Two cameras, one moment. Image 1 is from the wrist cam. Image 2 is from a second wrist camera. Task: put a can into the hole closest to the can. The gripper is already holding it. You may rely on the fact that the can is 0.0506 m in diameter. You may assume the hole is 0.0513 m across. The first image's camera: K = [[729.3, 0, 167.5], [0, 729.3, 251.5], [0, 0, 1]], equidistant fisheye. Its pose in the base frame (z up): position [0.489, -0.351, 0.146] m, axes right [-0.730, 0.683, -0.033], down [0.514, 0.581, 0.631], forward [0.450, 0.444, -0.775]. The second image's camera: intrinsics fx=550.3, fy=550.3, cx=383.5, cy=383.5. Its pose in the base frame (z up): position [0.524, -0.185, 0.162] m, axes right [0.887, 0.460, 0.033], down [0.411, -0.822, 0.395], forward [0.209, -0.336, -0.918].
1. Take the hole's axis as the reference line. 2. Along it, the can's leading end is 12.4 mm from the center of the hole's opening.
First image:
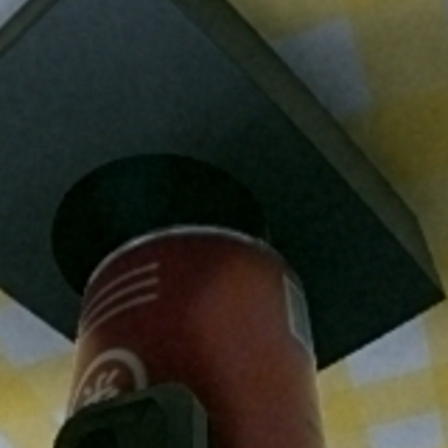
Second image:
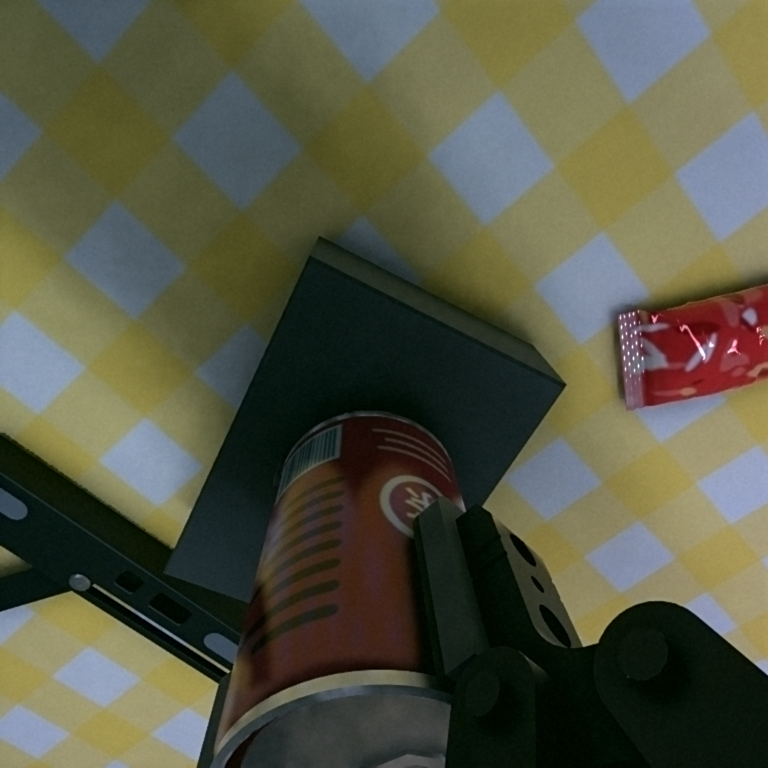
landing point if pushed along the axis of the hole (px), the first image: (194, 273)
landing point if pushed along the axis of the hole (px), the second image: (368, 463)
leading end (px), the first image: (194, 309)
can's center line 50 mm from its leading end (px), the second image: (371, 620)
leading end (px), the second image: (368, 486)
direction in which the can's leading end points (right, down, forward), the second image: [-0.04, -0.39, 0.92]
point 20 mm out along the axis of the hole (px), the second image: (352, 532)
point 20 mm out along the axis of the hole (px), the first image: (156, 306)
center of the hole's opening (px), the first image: (160, 247)
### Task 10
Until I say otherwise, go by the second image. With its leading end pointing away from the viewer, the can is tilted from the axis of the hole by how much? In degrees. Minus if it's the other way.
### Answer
0
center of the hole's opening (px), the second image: (353, 492)
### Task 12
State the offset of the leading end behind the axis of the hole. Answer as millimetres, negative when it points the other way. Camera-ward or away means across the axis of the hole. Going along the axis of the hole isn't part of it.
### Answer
-11
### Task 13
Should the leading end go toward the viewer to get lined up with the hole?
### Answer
no
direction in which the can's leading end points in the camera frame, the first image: [0.03, -0.64, 0.77]
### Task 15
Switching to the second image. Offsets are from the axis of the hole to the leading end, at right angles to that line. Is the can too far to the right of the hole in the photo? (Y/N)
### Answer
Y
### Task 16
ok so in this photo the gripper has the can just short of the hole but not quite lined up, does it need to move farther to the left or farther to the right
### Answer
farther to the left
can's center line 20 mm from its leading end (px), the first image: (194, 375)
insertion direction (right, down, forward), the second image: [-0.03, -0.39, 0.92]
